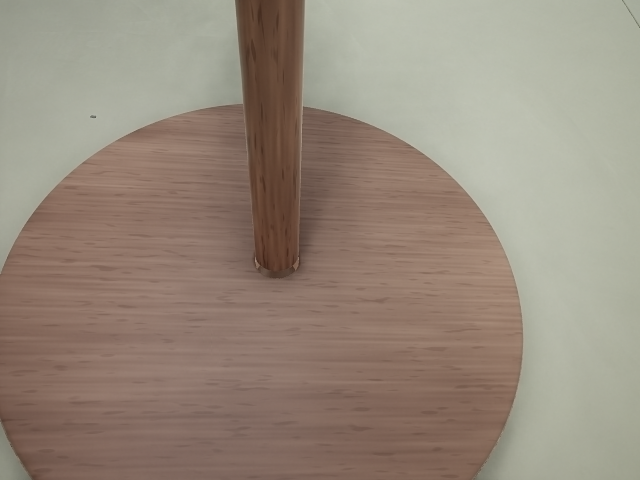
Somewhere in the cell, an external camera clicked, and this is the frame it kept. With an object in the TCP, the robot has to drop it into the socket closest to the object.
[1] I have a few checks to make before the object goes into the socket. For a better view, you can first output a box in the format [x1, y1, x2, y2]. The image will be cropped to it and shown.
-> [170, 140, 360, 330]
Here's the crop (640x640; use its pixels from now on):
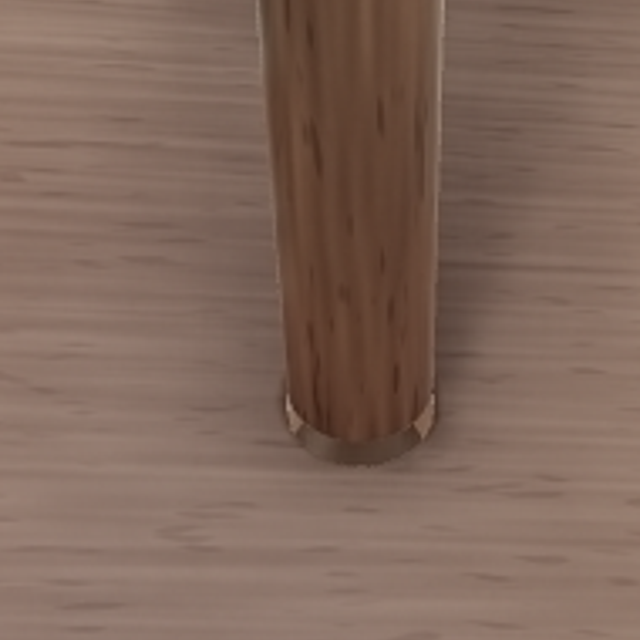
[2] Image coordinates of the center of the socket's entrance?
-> (361, 398)
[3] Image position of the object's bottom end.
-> (360, 391)
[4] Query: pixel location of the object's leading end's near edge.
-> (356, 446)
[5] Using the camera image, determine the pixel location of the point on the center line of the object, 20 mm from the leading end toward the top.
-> (355, 202)
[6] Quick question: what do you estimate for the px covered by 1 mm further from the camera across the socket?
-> 9.8
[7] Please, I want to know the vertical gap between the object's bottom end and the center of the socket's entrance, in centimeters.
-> 0.40
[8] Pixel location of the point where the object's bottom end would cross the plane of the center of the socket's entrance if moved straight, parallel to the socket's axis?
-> (359, 416)
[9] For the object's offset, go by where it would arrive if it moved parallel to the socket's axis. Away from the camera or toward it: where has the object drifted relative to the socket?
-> Toward it
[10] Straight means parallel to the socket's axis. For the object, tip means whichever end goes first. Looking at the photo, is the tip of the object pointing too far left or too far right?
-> It's pointing too far right.
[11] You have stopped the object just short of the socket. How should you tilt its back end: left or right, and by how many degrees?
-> Right, 3°
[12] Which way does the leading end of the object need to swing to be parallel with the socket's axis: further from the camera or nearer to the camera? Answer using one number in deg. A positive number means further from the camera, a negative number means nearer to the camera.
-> 10
